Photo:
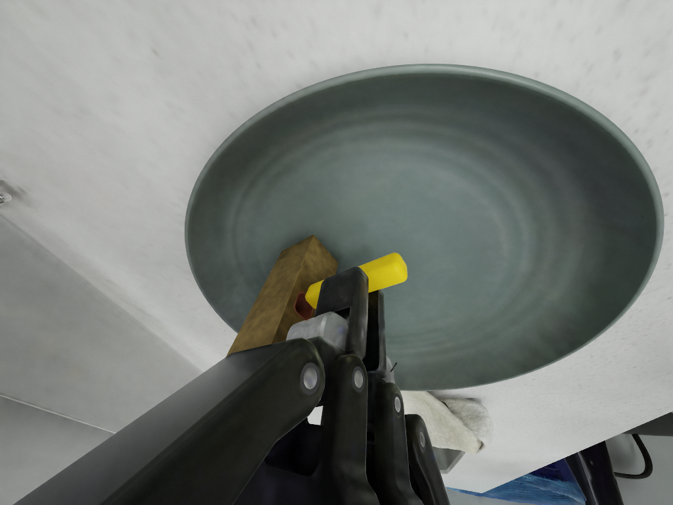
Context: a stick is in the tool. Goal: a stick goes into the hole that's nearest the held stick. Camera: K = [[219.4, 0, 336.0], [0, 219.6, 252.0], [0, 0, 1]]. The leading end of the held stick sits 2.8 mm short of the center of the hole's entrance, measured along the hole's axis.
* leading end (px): (311, 297)
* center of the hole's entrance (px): (304, 306)
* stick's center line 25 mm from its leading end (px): (349, 284)
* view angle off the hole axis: 50°
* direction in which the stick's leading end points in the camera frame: [-0.80, 0.36, 0.48]
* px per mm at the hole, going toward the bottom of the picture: 1.9
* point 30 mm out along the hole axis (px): (352, 289)
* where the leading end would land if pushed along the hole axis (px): (307, 299)
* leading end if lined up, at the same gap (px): (308, 304)
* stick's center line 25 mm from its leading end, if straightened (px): (349, 283)
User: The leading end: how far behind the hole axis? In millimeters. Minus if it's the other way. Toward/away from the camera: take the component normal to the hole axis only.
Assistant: 4.0
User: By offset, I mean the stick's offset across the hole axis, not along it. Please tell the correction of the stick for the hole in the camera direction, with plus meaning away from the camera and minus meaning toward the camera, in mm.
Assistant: -4.0 mm
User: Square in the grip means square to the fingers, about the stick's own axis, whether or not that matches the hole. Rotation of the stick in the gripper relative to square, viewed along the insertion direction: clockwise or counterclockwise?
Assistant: Clockwise
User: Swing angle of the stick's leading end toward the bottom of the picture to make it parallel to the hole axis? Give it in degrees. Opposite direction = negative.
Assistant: 0
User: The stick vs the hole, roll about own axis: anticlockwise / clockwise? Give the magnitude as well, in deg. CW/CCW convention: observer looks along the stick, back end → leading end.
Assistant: clockwise, 5°
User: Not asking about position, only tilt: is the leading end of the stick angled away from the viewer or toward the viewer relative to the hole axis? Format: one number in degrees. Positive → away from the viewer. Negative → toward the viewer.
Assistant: 1
